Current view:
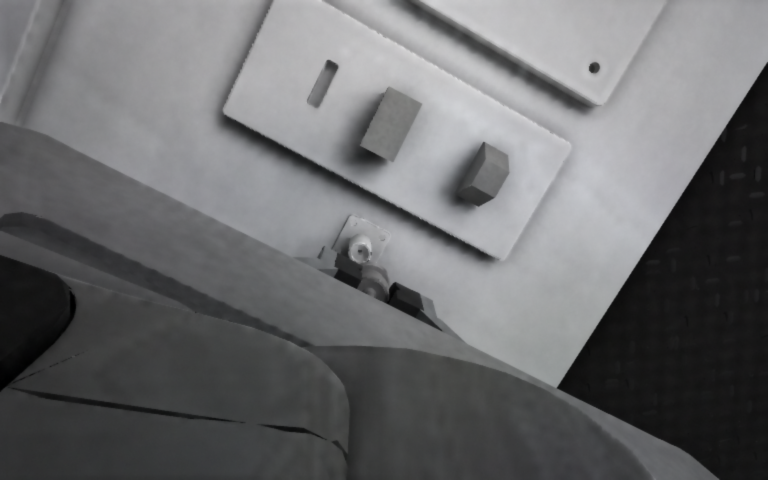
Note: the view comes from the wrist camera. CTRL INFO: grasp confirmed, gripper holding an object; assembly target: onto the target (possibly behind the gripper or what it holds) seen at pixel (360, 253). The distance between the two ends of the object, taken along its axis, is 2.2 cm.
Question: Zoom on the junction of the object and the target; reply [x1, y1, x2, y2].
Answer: [300, 210, 420, 330]
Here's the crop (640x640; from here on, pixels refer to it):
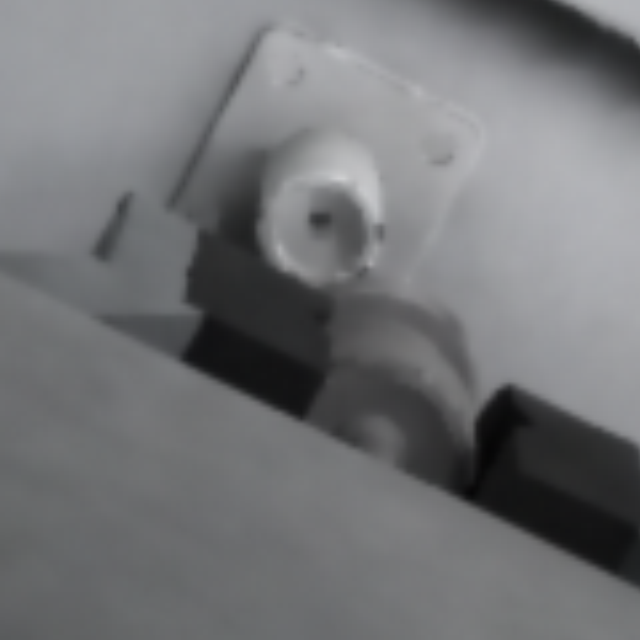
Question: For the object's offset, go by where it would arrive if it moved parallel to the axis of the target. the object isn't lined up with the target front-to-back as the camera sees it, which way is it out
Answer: back, away from the camera
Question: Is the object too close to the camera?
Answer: No.
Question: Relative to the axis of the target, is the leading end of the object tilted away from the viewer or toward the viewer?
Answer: toward
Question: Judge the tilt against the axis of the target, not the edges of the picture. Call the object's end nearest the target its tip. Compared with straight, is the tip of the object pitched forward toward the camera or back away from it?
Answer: The tip is pitched forward toward the camera.
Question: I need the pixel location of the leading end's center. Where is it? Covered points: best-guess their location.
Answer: (367, 378)
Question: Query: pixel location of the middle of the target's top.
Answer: (320, 234)
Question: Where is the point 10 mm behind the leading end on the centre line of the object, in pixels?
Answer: (367, 432)
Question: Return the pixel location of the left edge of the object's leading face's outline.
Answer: (257, 378)
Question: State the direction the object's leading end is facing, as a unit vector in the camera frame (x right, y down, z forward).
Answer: [-0.02, -0.27, 0.96]
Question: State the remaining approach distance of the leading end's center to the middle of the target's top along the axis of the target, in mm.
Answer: Can't tell exactly from nearly end-on: roughly 0 to 9 mm. A look from the side would settle it.
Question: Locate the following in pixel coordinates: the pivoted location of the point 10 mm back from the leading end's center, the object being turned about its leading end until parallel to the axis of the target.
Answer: (369, 423)
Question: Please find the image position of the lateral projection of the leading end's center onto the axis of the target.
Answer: (319, 239)
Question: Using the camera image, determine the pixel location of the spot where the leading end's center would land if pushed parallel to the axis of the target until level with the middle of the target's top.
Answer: (367, 372)
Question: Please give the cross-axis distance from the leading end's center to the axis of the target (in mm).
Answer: 10.1
